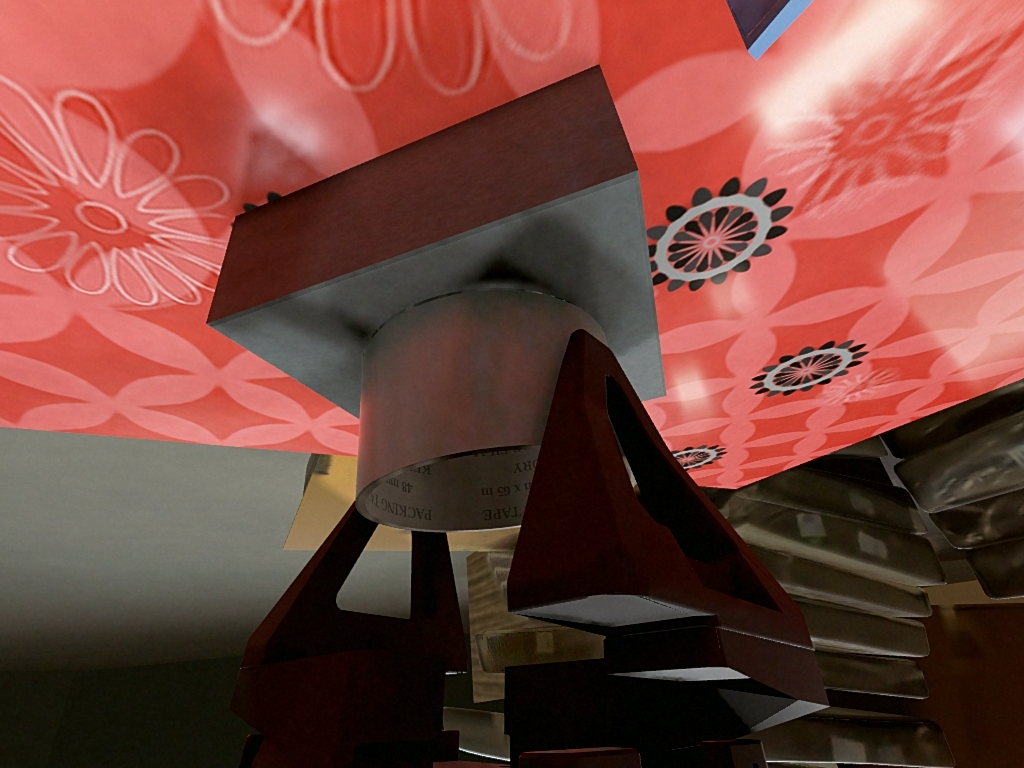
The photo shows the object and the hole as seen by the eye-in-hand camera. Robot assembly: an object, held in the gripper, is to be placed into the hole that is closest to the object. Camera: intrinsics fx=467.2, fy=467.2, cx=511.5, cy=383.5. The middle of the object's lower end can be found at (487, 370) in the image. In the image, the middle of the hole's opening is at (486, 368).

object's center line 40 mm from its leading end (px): (499, 482)
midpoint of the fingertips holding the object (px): (488, 401)
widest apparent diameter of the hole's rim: 243 px
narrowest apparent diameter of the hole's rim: 131 px
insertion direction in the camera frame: [-0.10, -0.86, 0.49]
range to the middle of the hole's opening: 16.6 cm
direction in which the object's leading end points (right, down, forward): [-0.11, -0.87, 0.49]
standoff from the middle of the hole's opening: 3 mm
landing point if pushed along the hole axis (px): (487, 363)
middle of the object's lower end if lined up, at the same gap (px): (487, 375)

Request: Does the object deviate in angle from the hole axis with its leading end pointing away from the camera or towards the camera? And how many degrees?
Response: towards, 0.3°

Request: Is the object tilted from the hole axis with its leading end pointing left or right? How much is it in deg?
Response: left, 0.6°

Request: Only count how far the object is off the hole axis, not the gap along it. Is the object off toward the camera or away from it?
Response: toward

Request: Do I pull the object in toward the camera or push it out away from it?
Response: Push it out away from the camera, 4 mm.
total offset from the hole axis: 4 mm
